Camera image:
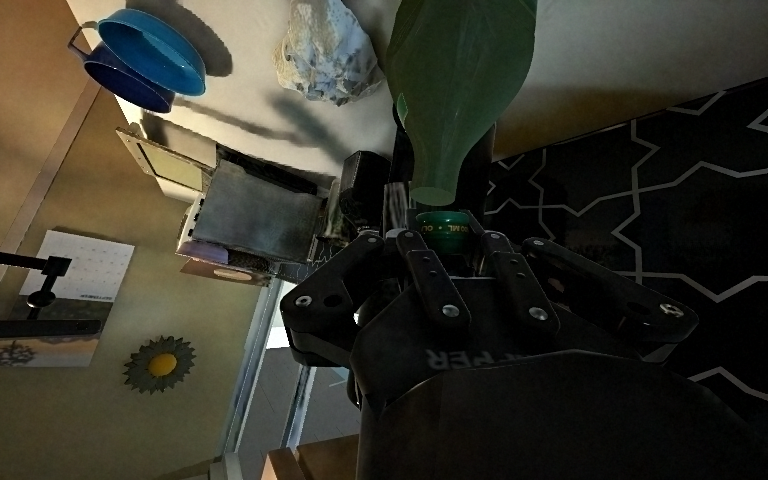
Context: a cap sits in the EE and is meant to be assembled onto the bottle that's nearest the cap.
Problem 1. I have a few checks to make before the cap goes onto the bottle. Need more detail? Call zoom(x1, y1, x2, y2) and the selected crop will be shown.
zoom(370, 160, 480, 270)
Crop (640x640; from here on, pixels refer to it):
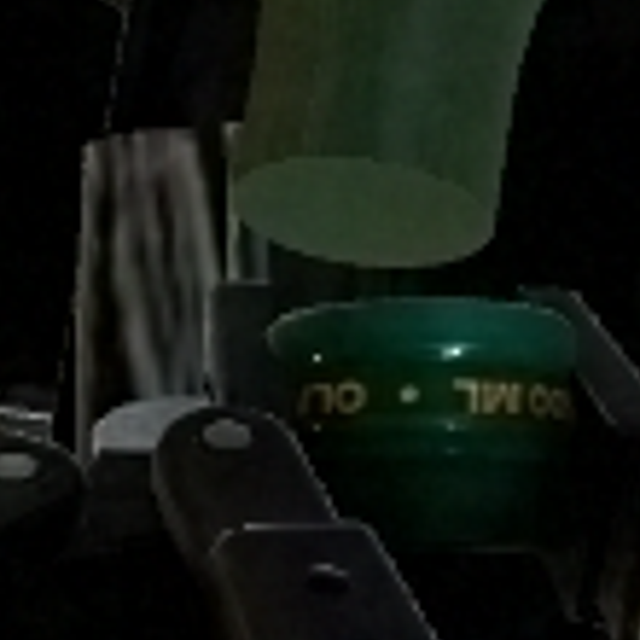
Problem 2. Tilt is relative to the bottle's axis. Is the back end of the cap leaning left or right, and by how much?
Right, 9°
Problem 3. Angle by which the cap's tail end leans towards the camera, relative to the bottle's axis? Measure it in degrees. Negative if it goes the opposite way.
-9
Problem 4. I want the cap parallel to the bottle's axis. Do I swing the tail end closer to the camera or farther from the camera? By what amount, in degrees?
closer, 9°
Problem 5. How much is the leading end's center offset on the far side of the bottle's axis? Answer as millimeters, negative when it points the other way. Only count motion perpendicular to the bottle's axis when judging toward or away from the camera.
13.6
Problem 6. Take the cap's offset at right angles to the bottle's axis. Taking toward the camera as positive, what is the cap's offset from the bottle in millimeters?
-13.6 mm
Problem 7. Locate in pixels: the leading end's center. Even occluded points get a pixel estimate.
(416, 323)
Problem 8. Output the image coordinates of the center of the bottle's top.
(359, 216)
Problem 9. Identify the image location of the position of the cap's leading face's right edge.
(573, 322)
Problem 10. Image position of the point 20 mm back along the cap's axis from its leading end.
(415, 517)
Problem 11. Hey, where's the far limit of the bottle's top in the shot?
(354, 265)
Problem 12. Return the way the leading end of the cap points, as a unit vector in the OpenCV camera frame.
[0.02, -1.00, 0.07]
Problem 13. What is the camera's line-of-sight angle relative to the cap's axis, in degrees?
80°
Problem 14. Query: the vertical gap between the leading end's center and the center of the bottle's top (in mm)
5.2 mm
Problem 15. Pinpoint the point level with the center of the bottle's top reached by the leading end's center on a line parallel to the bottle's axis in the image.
(424, 277)
